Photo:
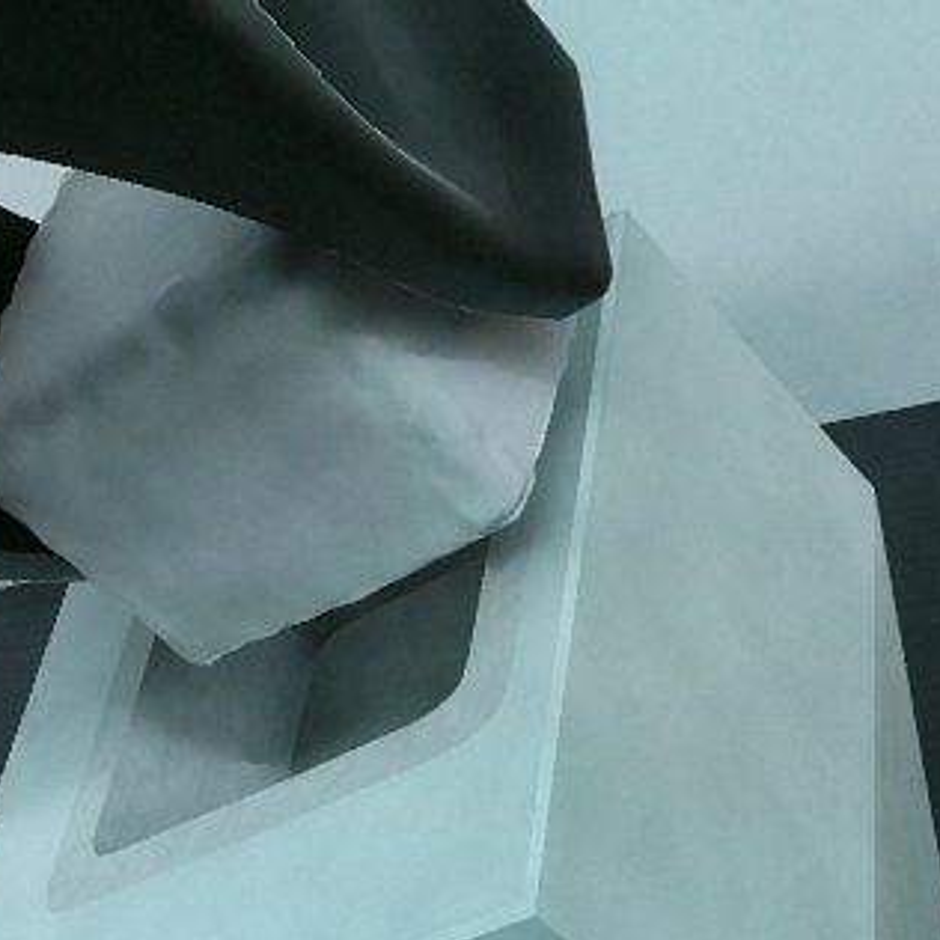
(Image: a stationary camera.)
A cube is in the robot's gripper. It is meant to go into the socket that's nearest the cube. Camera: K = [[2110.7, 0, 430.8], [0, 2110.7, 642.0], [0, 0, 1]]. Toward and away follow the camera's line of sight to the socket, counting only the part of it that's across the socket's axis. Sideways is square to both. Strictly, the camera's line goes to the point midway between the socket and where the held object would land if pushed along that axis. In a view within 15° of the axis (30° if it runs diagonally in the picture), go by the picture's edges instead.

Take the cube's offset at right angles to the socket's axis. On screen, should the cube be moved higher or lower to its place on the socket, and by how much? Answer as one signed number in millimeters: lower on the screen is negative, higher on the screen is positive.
-13.4 mm
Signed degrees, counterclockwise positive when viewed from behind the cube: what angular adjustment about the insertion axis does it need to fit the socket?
+3
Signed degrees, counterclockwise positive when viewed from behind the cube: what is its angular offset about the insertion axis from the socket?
-3
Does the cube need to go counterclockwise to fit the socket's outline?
Yes
